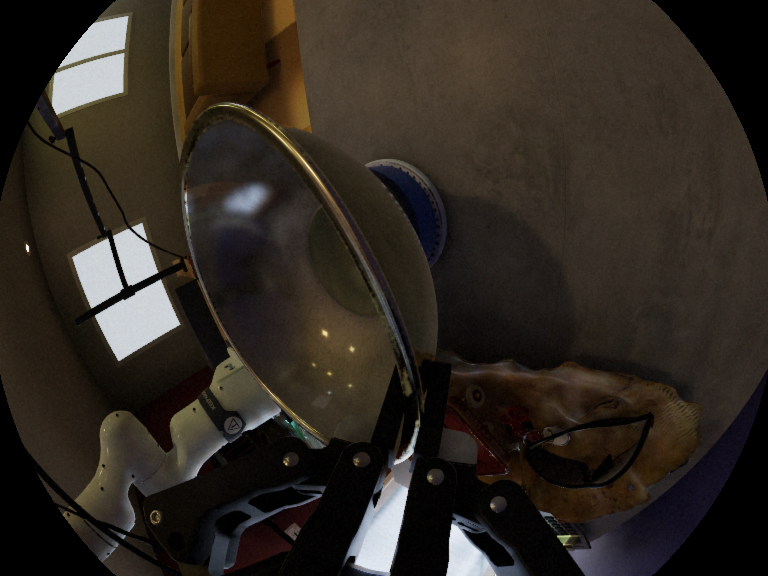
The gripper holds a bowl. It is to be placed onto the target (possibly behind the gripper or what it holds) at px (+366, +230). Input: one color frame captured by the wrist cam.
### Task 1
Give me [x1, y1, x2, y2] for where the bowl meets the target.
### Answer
[180, 50, 580, 450]
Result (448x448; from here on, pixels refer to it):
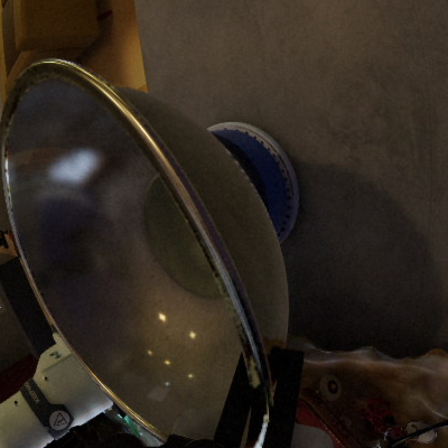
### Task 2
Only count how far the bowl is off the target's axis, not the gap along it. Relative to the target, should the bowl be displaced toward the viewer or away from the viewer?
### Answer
Away from the viewer
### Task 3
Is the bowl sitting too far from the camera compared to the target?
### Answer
No
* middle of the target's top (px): [209, 201]
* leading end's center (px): [189, 237]
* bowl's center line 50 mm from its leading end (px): [120, 275]
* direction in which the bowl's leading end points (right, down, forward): [0.60, -0.43, 0.68]
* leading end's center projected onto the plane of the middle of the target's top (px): [226, 218]
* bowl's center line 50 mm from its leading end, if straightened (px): [119, 274]
